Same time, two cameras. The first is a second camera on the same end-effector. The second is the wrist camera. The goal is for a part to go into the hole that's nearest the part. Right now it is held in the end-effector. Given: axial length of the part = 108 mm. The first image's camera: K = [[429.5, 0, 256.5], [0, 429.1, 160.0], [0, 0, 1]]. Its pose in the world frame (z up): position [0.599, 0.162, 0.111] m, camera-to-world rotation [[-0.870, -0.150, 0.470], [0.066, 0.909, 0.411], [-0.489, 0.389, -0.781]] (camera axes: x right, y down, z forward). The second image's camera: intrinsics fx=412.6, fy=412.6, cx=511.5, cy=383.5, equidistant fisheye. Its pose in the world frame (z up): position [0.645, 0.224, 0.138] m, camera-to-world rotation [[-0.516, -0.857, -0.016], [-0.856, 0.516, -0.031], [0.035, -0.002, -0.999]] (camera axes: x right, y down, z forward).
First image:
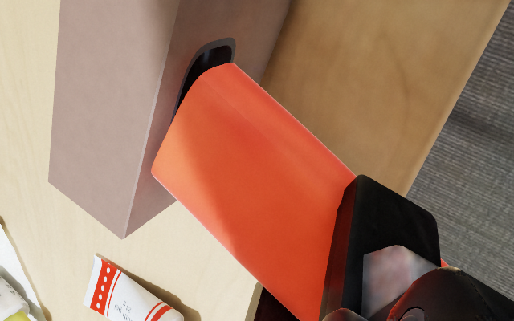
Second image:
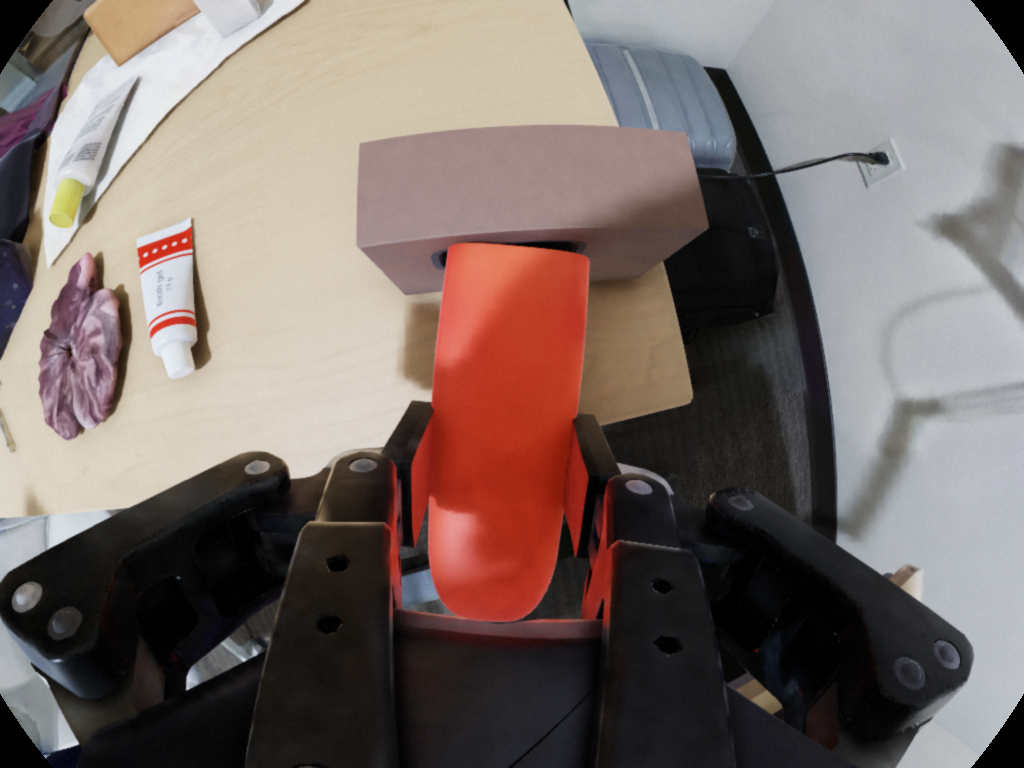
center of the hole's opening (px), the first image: (197, 112)
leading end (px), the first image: (190, 121)
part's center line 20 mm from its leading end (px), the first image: (241, 169)
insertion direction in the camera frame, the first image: [-0.81, -0.53, 0.24]
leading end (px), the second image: (518, 257)
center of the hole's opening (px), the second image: (508, 255)
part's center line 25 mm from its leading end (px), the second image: (510, 341)
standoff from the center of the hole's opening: 4 mm
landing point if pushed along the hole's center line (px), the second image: (517, 246)
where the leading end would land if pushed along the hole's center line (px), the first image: (180, 114)

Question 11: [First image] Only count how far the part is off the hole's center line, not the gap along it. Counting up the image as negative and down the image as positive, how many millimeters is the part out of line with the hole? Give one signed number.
+3 mm

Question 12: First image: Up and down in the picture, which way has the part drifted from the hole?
Down

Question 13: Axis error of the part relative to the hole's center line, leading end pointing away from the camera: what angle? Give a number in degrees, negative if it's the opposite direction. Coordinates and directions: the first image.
-4

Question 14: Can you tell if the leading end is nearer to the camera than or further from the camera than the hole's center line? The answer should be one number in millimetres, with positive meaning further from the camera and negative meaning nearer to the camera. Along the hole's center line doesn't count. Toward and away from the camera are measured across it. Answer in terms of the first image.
-8

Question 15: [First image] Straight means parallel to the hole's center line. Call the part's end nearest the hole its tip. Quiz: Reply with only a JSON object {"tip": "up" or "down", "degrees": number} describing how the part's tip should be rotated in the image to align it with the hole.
{"tip": "down", "degrees": 10}

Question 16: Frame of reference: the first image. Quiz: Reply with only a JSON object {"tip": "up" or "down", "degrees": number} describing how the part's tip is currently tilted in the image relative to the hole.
{"tip": "up", "degrees": 10}

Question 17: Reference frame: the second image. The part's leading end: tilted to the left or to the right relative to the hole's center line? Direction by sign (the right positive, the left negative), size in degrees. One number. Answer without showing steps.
10

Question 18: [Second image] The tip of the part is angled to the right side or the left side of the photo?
It is angled to the right side.
